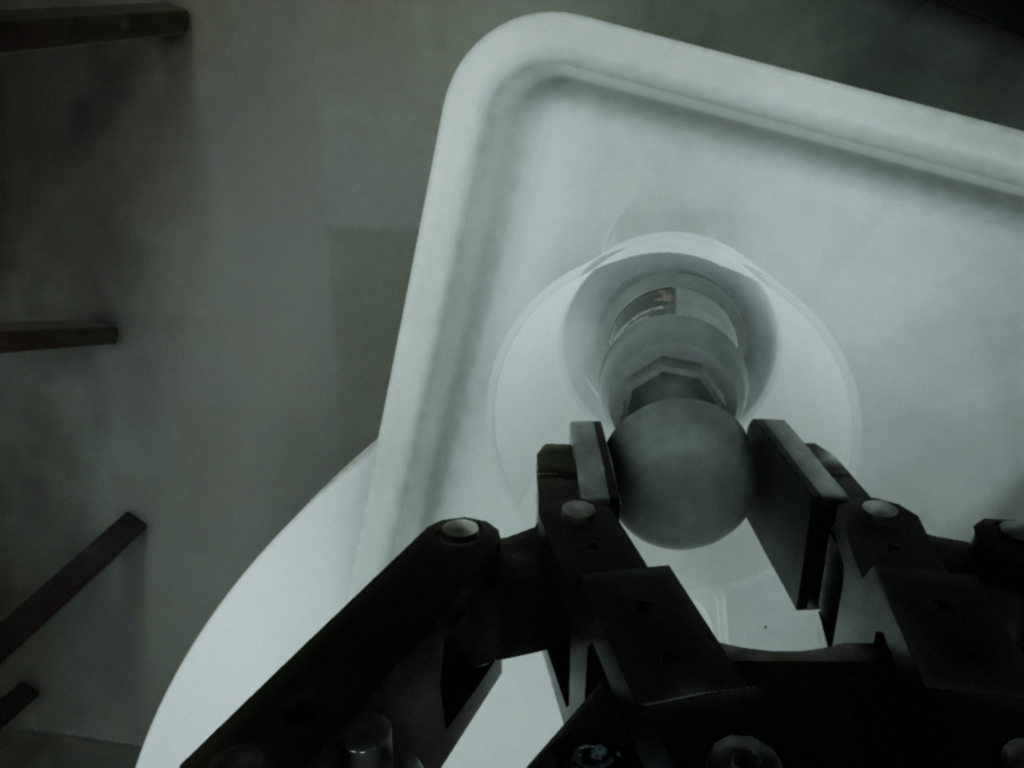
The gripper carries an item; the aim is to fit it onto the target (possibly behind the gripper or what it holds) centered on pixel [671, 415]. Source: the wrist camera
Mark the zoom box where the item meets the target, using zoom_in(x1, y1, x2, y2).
zoom_in(560, 270, 850, 560)
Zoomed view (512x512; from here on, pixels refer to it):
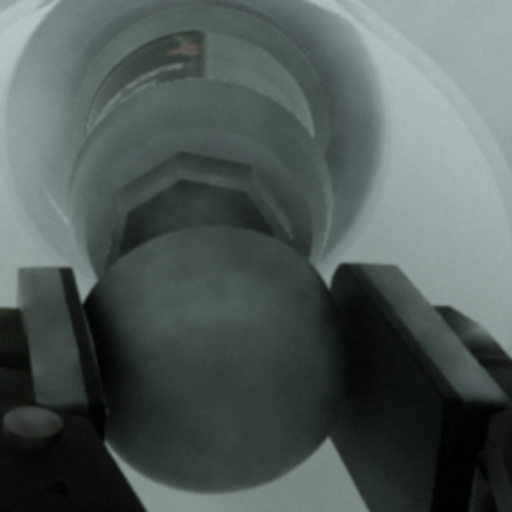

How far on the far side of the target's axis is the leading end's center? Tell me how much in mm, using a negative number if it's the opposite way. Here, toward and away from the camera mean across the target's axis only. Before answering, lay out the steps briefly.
Leading end at (204, 344), target at (197, 257)
Gap along the axis ≈ 25.4 mm
Pushed straight on, it lands at (204, 269)
Its miss has a component of 12.1 px away from the camera
Scale that way ≈ 7.0 px/mm
Offset = 12.1 / 7.0 = 1.7 mm
Final answer: 1.7

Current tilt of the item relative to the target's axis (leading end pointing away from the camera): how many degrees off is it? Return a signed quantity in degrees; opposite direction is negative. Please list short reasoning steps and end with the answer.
Leading end at (204, 344)
10 mm back along its center line: (220, 391)
If it were straight, that would be at (204, 380)
The difference has a component of 11.1 px away from the camera
At about 8.24 px/mm, that's 11.1 / 8.24 = 1.3 mm
Its back end leans asin(1.3 / 10) = 7° that way, so its leading end points towards the camera
Final answer: -7
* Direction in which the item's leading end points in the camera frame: [0.01, -0.42, 0.91]
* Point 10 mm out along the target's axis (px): (196, 284)
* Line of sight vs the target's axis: 20°
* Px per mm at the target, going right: 7.6
